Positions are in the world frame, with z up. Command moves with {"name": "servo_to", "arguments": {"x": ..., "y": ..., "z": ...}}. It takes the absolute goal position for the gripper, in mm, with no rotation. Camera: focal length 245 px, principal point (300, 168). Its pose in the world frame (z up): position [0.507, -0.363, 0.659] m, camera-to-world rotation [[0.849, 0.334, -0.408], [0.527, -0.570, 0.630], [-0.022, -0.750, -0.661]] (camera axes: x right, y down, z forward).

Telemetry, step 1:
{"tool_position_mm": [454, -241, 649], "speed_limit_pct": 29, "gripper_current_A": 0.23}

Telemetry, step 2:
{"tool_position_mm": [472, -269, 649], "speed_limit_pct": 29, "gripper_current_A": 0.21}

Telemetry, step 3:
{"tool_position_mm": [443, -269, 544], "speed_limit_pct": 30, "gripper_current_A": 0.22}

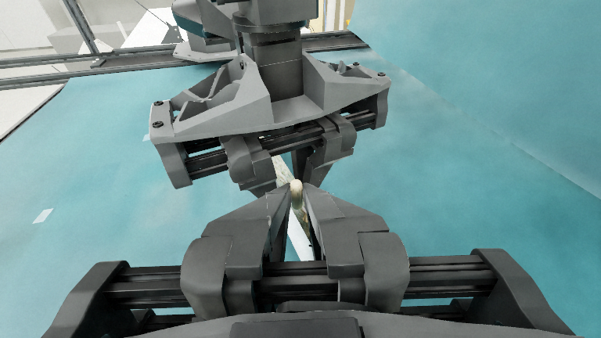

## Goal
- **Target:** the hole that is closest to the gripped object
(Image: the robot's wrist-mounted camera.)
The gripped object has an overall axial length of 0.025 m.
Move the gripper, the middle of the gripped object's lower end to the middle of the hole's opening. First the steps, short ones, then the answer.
Now at [443, -269, 544]
Move by [8, 2, -10]
x: 443 + 8 = 451
y: -269 + 2 = -267
z: 544 - 10 = 534
So: {"name": "servo_to", "arguments": {"x": 451, "y": -267, "z": 534}}
